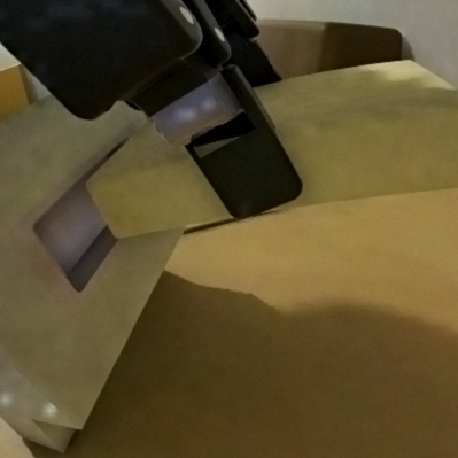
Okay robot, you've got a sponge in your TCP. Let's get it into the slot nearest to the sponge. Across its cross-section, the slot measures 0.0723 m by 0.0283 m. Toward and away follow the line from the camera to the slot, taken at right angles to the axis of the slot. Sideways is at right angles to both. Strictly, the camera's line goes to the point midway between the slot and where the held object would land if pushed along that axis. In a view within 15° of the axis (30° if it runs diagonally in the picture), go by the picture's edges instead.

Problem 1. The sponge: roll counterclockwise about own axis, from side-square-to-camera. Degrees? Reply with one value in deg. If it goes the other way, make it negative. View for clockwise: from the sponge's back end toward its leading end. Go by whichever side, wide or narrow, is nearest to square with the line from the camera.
+18
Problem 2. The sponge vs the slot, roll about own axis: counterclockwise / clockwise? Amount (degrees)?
1 degree counterclockwise
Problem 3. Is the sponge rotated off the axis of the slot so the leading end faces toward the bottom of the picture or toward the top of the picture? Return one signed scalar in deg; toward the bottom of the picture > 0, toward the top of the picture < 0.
-3
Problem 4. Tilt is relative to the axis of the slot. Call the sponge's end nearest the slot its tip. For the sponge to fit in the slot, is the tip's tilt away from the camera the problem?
No
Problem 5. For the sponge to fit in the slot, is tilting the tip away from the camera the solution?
Yes
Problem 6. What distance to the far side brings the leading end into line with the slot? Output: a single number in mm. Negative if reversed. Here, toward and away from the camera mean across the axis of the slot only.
-13.5
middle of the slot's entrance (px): [106, 202]
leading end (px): [136, 167]
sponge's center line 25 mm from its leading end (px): [193, 151]
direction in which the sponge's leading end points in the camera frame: [-0.89, 0.09, 0.44]
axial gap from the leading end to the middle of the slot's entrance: 8.9 mm
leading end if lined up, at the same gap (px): [124, 196]
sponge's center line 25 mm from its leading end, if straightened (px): [191, 149]
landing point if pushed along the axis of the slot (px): [118, 174]
